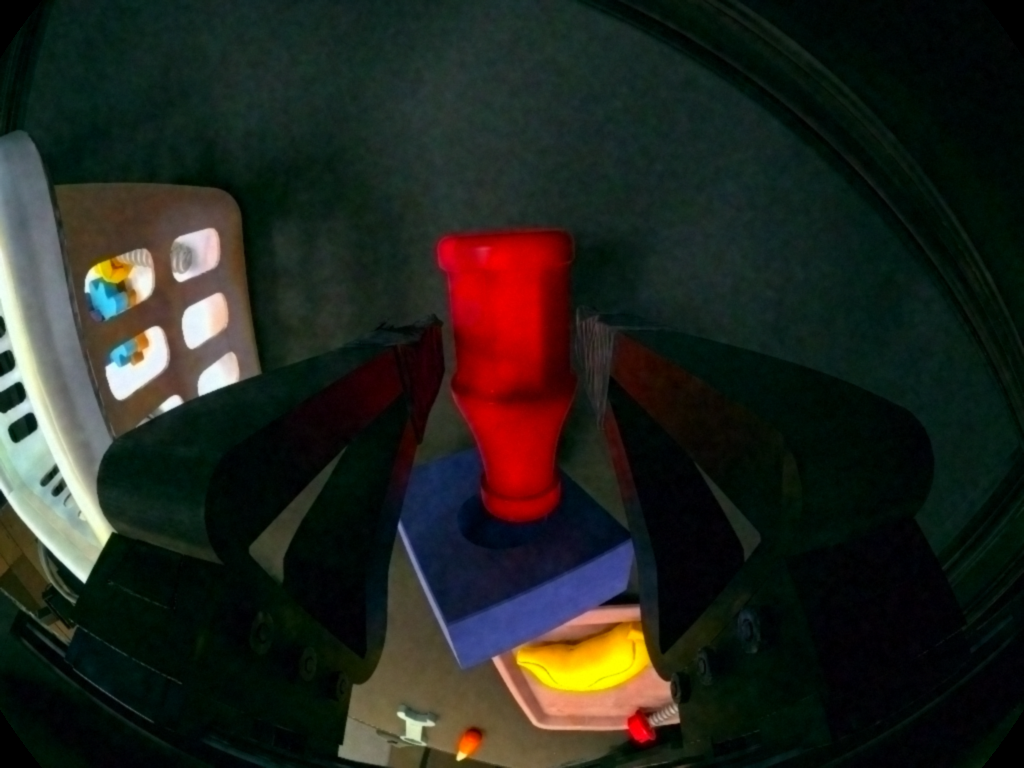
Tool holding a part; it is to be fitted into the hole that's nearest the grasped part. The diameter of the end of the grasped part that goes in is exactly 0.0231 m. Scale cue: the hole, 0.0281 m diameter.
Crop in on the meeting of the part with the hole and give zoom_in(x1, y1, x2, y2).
zoom_in(330, 240, 760, 670)
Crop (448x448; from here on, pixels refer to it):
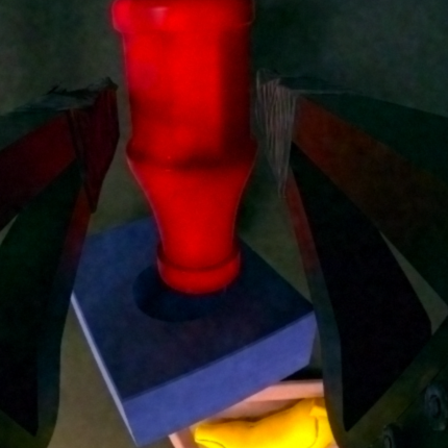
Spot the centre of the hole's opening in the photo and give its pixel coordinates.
(178, 287)
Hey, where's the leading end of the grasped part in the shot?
(199, 269)
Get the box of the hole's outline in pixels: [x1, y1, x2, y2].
[132, 257, 226, 322]
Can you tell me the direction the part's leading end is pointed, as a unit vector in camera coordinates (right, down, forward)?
[0.06, 0.92, 0.39]
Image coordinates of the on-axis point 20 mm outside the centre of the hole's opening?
(173, 233)
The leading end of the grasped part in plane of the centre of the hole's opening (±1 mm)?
no
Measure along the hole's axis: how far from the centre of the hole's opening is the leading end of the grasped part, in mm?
6.9 mm
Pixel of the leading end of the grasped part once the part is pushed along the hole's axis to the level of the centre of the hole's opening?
(200, 286)
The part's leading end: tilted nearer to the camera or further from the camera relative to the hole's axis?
nearer
